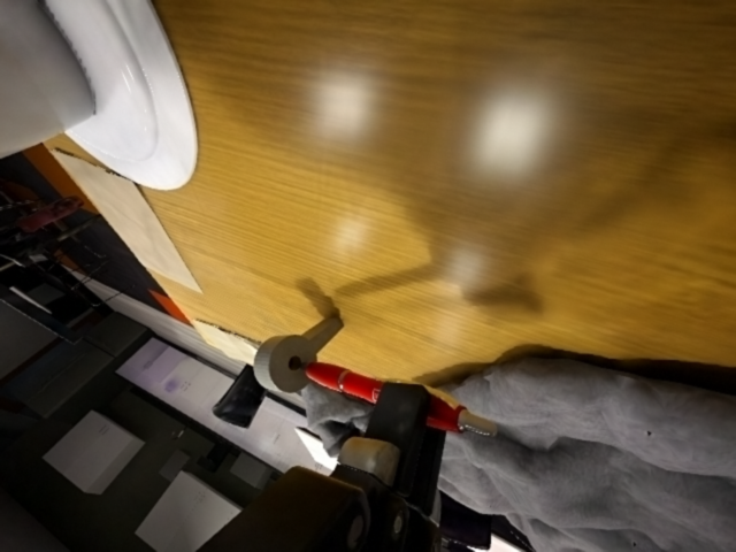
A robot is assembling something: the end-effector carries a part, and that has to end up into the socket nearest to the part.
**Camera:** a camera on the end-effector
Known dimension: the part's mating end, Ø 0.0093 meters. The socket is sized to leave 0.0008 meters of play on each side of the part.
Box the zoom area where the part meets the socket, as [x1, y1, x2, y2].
[230, 300, 350, 420]
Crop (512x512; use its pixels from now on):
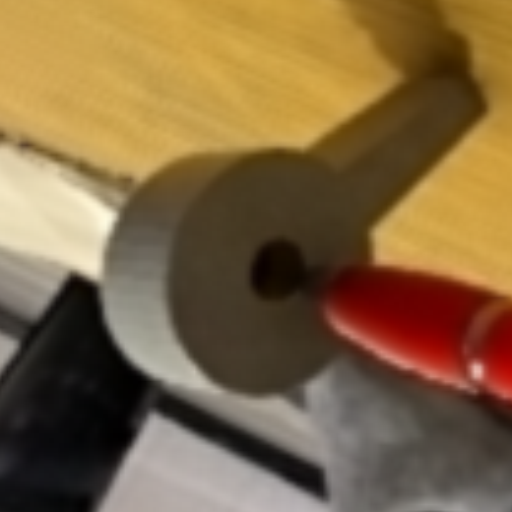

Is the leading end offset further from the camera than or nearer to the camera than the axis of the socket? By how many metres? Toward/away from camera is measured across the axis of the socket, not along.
0.002 m nearer

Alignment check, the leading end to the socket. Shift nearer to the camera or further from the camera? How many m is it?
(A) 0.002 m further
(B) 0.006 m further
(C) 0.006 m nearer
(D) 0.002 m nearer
A

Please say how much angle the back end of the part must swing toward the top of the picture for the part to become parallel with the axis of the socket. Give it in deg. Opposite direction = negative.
6.5

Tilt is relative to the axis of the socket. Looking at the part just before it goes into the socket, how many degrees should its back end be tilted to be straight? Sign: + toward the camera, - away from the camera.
-3.3°

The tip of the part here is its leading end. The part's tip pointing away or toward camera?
away

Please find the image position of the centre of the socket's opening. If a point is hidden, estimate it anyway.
(278, 270)

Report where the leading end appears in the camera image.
(306, 281)

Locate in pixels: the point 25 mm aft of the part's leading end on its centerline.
(389, 309)

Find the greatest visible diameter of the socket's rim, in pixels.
67

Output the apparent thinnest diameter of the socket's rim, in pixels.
53

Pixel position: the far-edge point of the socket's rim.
(304, 272)

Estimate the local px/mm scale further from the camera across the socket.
4.9

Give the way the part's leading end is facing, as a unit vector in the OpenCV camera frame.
[-0.68, 0.07, 0.73]

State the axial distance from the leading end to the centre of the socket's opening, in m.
0.012

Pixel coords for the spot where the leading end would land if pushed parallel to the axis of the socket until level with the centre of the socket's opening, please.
(267, 277)
